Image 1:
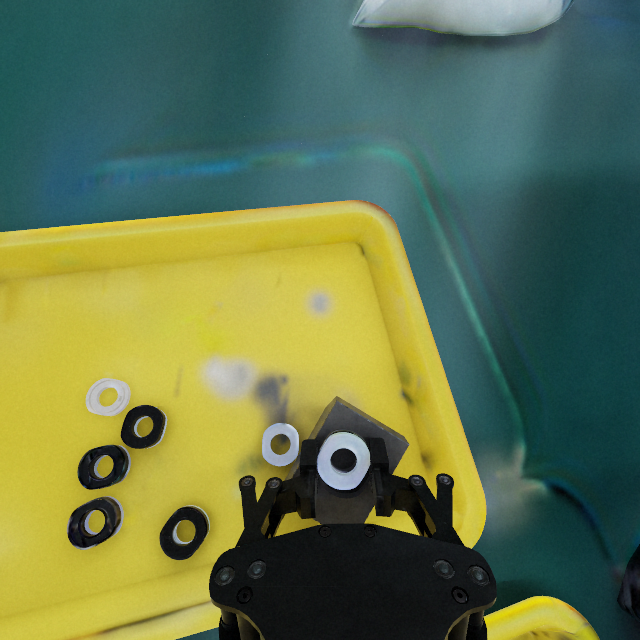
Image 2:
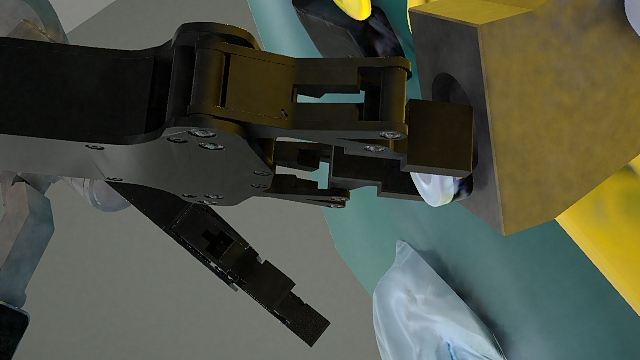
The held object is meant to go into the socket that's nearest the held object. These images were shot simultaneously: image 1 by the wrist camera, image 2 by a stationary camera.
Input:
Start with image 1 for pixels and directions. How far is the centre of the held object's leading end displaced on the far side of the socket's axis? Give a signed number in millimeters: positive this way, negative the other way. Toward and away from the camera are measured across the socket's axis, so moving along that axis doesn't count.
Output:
-8.5
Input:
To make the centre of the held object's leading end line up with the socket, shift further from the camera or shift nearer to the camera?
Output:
further
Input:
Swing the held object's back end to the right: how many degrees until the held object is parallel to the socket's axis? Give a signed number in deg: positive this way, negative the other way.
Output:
-1
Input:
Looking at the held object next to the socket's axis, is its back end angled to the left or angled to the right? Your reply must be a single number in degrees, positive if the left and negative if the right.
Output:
-1
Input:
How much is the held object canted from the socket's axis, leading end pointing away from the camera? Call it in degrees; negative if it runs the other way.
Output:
-1
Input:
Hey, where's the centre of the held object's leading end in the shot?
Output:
(343, 455)
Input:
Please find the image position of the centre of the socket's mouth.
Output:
(345, 468)
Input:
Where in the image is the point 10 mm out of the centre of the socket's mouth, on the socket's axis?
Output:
(345, 476)
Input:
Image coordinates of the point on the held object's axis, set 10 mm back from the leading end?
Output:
(343, 462)
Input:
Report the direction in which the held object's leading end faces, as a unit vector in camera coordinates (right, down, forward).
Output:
[0.04, 0.05, 1.00]
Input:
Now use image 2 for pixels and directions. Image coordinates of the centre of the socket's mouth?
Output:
(453, 122)
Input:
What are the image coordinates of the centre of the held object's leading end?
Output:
(452, 152)
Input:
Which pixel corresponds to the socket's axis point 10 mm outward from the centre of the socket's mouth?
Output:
(423, 132)
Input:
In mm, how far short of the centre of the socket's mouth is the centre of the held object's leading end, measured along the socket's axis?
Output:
4.1 mm
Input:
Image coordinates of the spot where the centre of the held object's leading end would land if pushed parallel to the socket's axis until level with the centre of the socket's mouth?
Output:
(465, 148)
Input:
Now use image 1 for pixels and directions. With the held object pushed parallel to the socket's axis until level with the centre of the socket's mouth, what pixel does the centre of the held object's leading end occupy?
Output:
(343, 452)
